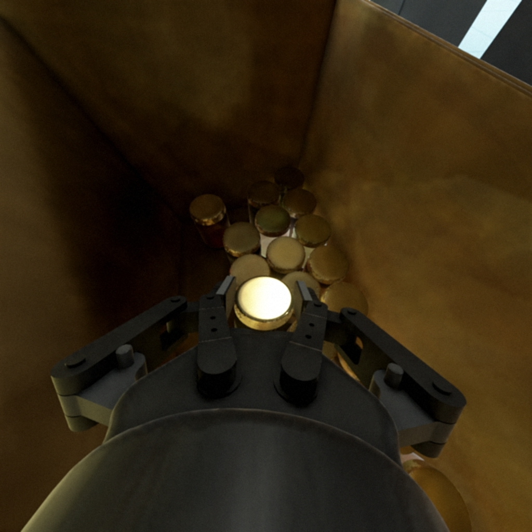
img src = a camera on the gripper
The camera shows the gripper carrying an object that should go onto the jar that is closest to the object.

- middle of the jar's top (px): (255, 316)
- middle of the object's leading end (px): (263, 303)
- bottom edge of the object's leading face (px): (264, 330)
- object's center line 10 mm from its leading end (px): (264, 296)
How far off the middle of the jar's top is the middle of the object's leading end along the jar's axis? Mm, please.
Hard to tell from nearly end-on: roughly 28 to 50 mm. A side view would settle it.
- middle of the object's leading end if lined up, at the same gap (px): (252, 306)
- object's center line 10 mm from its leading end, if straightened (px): (263, 300)
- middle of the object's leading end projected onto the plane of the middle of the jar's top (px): (264, 313)
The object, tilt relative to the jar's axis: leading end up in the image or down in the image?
down
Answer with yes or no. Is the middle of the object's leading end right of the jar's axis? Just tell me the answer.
yes
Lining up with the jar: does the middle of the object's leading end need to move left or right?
left
